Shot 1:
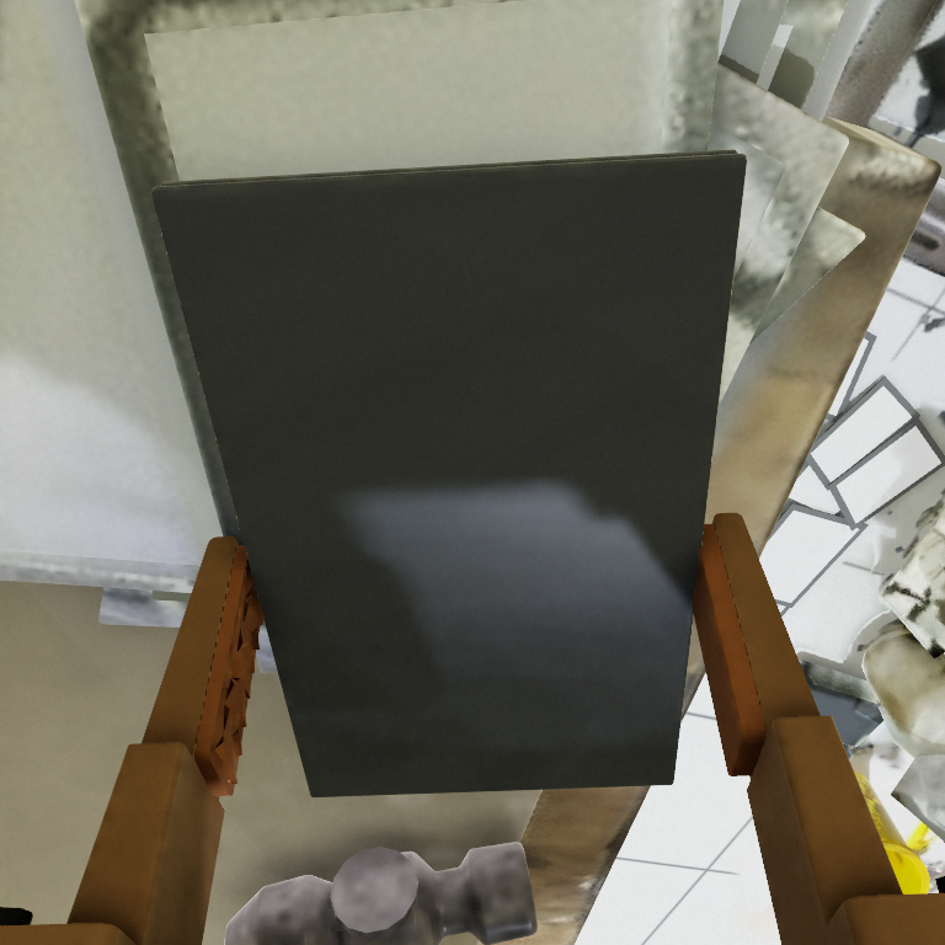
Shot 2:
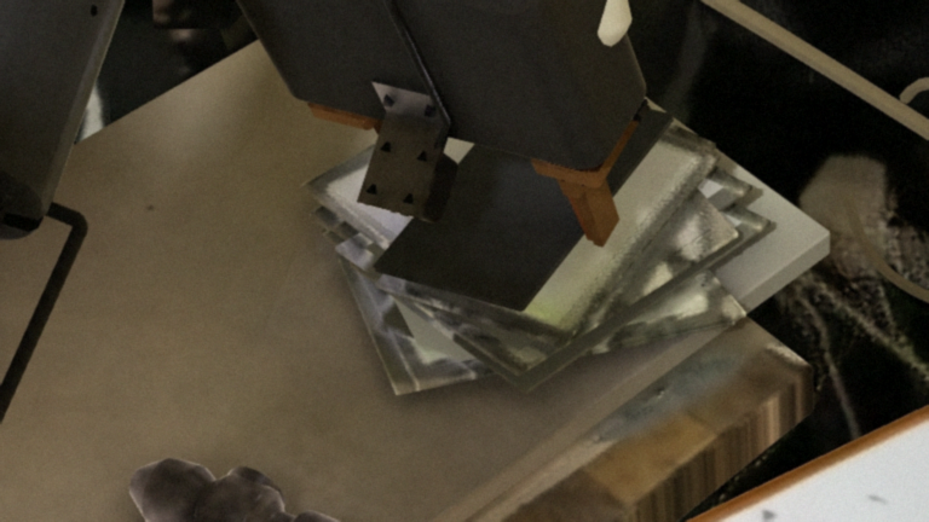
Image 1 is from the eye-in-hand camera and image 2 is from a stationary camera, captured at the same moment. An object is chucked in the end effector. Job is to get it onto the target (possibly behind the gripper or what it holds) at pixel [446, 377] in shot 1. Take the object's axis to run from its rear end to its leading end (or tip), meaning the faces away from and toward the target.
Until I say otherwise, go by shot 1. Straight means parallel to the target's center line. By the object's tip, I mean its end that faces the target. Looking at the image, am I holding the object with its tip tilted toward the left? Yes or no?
No
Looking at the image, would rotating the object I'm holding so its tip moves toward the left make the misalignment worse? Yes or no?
No
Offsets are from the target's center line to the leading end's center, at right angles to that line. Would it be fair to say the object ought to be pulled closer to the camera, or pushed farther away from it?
pulled
